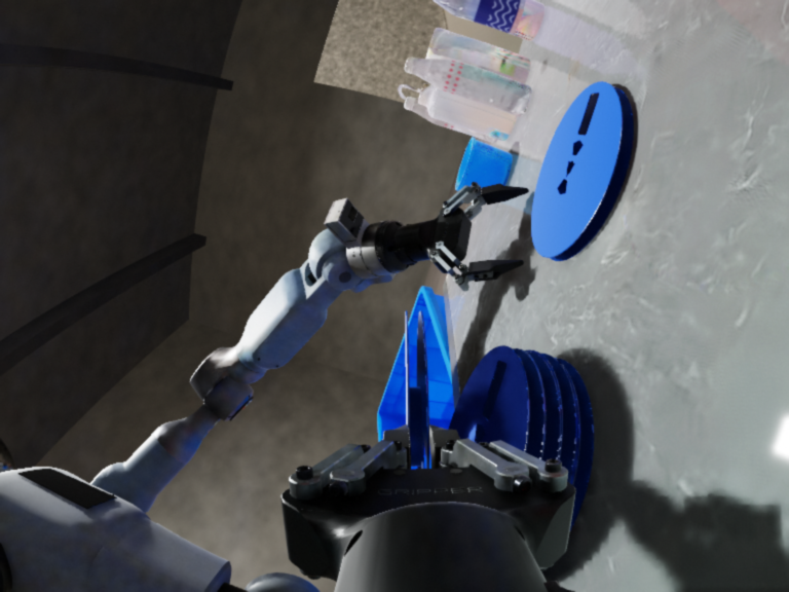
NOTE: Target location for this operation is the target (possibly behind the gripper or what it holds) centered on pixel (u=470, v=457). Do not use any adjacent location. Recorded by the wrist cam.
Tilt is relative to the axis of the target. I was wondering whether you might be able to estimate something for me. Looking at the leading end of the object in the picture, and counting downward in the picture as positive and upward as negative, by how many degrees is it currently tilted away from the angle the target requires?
-14.9°
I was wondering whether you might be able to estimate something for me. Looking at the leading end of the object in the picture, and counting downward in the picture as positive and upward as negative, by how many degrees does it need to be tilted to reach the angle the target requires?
+14.9°
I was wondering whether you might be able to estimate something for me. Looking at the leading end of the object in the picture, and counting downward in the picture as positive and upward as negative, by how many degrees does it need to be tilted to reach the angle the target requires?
+14.9°
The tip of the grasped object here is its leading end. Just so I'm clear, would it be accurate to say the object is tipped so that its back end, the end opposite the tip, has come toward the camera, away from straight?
No
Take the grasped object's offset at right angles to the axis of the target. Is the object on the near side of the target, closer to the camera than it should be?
No
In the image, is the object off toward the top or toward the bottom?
Top
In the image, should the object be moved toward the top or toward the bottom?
Bottom
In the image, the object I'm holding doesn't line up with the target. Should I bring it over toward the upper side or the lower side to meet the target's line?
lower
